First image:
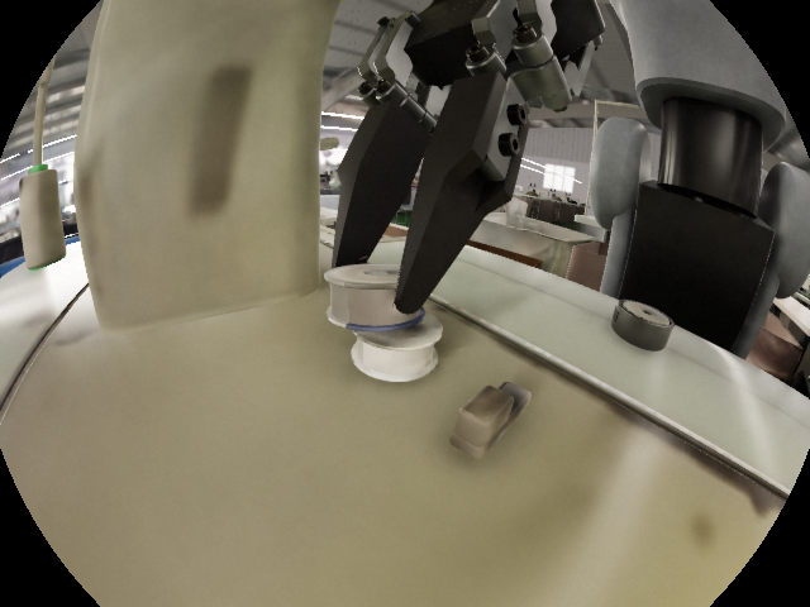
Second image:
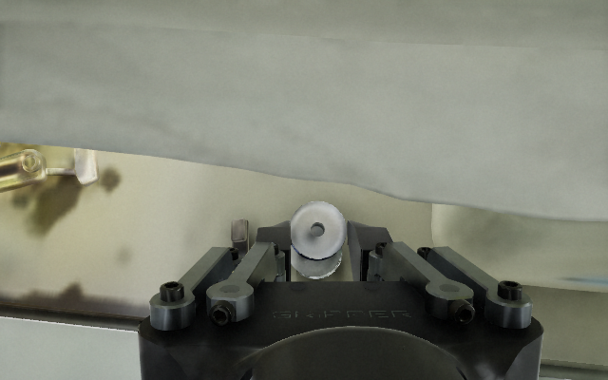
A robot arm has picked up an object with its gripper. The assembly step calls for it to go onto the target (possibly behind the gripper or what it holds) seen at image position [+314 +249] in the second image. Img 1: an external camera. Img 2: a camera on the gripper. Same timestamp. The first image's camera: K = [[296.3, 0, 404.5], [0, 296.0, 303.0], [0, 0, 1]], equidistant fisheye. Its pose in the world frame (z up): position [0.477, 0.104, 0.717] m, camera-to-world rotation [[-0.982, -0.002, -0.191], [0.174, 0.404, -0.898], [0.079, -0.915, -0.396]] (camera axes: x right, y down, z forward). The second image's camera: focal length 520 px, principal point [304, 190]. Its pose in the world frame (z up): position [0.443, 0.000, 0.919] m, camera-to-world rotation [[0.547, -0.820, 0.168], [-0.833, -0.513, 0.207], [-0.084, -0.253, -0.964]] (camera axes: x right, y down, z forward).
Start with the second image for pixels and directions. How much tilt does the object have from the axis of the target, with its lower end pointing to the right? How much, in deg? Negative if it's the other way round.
-6

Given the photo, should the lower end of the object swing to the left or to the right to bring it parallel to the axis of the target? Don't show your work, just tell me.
right

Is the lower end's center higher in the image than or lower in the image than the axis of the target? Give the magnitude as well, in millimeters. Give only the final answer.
higher, 6.8 mm

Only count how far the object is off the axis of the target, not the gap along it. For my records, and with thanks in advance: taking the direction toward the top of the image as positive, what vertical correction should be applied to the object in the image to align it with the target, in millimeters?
-6.8 mm
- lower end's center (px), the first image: [375, 313]
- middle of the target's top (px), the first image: [397, 322]
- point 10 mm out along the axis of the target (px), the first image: [400, 289]
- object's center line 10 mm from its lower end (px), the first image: [375, 275]
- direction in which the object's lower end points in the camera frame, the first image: [-0.03, 0.95, 0.30]
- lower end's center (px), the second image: [316, 233]
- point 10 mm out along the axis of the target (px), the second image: [312, 245]
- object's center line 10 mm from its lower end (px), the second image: [317, 229]
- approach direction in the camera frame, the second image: [0.08, 0.25, 0.96]
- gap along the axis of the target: 4.3 mm
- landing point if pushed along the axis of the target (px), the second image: [317, 234]
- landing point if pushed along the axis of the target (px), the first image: [375, 327]
